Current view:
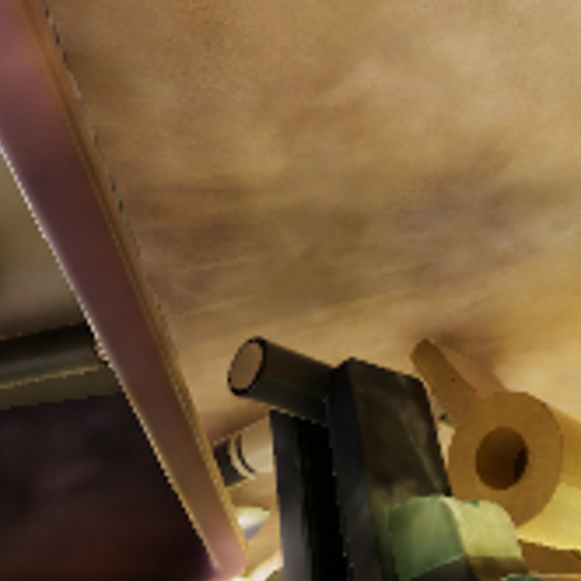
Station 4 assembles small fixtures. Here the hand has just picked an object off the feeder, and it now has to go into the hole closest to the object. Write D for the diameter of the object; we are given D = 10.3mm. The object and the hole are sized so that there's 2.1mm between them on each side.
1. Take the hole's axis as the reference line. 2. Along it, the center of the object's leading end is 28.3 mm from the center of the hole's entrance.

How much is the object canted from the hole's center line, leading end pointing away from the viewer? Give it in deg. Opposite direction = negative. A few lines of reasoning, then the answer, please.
Leading end at (424, 430)
30 mm back along its center line: (312, 389)
If it were straight, that would be at (319, 390)
The difference has a component of 6.2 px away from the viewer
At about 3.71 px/mm, that's 6.2 / 3.71 = 1.7 mm
Its rear end leans asin(1.7 / 30) = 3° that way, so its leading end points toward the viewer
Final answer: -3
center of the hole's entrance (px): (500, 457)
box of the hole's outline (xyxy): [475, 426, 527, 490]
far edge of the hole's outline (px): (477, 448)
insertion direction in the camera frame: [0.58, 0.42, 0.69]
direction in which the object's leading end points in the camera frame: [0.63, 0.42, 0.66]
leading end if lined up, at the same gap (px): (426, 429)
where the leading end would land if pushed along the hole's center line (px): (499, 458)
